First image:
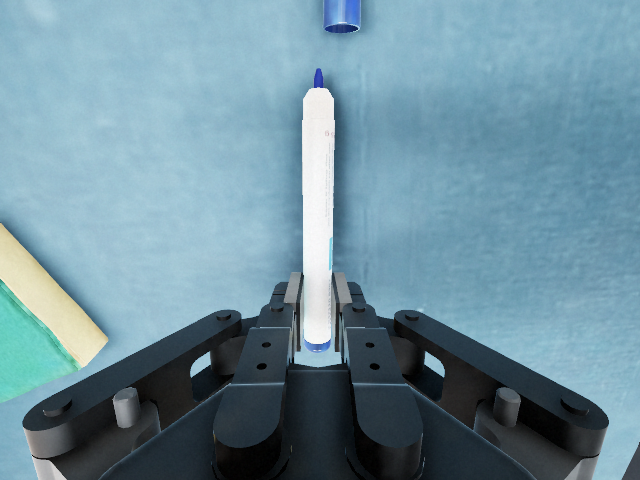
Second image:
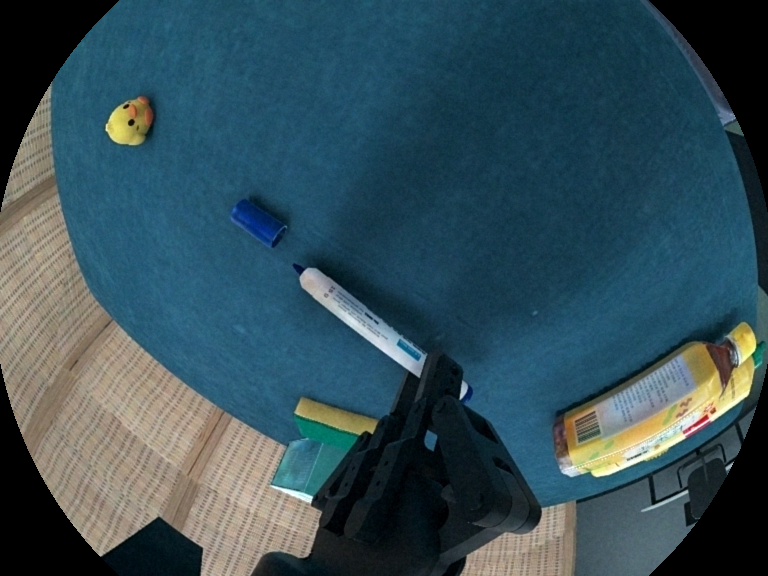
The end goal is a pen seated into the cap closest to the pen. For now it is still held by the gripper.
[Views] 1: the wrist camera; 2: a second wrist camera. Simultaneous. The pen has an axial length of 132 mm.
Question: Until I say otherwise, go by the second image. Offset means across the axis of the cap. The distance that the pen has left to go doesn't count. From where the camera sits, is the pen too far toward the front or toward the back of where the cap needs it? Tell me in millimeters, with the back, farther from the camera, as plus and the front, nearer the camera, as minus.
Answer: +5.0 mm

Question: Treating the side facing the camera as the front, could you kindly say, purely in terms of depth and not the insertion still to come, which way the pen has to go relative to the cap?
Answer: Toward the front

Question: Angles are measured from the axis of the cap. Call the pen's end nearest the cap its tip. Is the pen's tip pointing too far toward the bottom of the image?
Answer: No

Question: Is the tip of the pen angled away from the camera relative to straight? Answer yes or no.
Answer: yes

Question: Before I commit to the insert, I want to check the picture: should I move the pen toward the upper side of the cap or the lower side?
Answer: Move it toward the upper side in the picture.
